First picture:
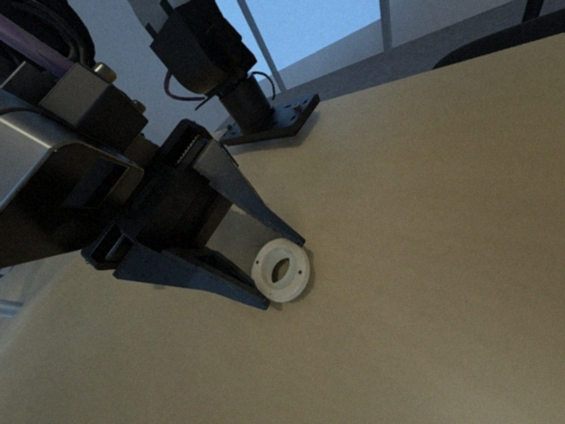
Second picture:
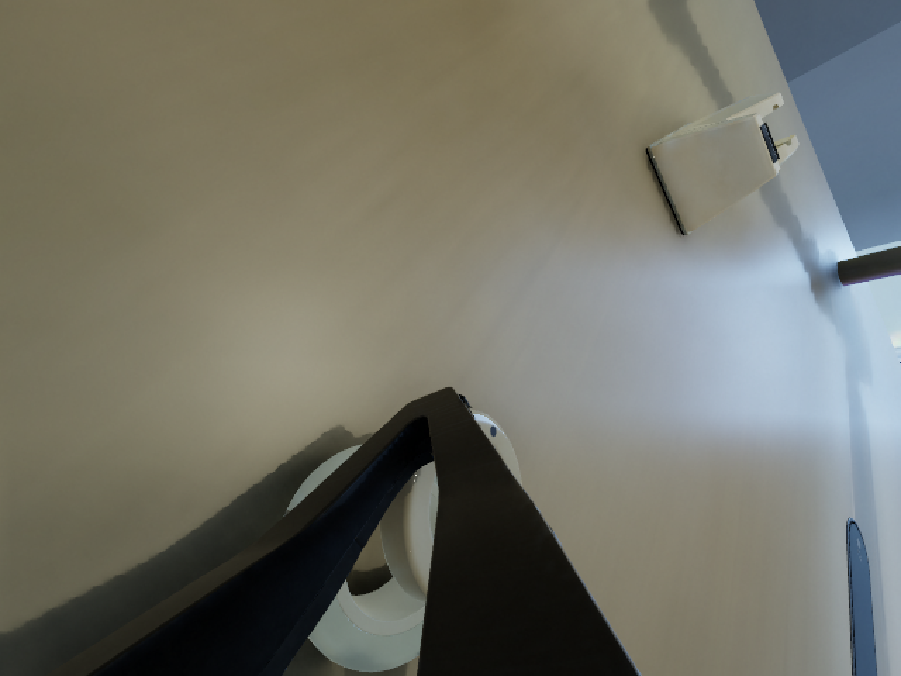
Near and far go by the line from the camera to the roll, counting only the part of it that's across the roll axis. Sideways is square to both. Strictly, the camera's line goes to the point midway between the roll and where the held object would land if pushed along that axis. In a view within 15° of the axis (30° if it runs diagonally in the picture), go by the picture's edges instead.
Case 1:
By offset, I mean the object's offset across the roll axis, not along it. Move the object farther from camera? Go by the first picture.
Yes
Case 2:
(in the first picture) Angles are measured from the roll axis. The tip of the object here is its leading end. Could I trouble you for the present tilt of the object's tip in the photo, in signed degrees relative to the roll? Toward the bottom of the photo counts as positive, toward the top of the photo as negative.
-8°
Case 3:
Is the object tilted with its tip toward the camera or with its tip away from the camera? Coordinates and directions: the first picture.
It's tilted 9° with its tip away from the camera.
